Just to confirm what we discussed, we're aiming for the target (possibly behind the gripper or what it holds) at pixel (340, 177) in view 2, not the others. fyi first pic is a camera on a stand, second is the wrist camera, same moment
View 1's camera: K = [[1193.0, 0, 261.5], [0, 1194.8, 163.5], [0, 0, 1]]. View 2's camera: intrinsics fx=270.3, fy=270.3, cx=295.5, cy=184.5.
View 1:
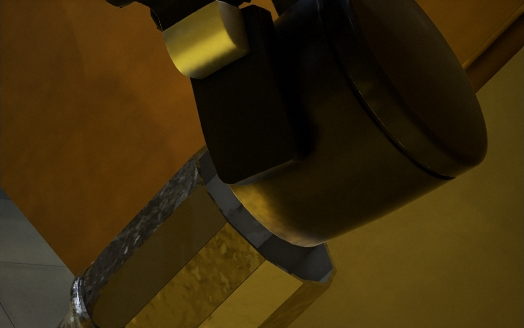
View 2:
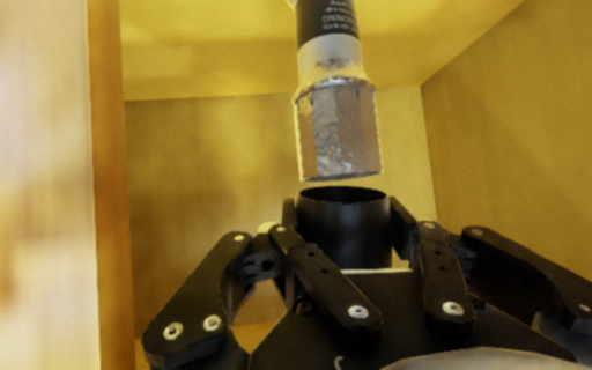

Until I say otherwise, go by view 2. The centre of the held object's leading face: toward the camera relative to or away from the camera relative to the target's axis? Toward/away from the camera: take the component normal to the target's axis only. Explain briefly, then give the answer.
View 2: leading end at (341, 192), target at (340, 177)
View 1: leading end at (266, 161), target at (267, 214)
Let g be the gap along the axis, d the offset away from view 2's camera, and s the offset to the right in view 2
s ≈ -0.5 mm
In view 2 it looks 8.8 mm out along the axis: 1.0 g + 0.08 d = 8.8
In view 1 it looks -9.9 mm across the axis (right is positive): 0.99 d + 0.17 s = -9.9
Solving: g = 9.6 mm, d = -9.9 mm
Answer: Toward
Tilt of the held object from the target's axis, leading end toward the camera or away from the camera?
Toward
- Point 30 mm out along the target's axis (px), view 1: (345, 135)
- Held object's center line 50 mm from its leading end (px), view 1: (421, 60)
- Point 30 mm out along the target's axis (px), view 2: (346, 226)
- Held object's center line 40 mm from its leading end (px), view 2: (340, 258)
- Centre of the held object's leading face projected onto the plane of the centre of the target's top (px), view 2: (340, 176)
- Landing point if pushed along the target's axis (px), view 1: (241, 186)
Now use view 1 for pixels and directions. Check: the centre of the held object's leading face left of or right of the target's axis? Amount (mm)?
Left, 9.8 mm
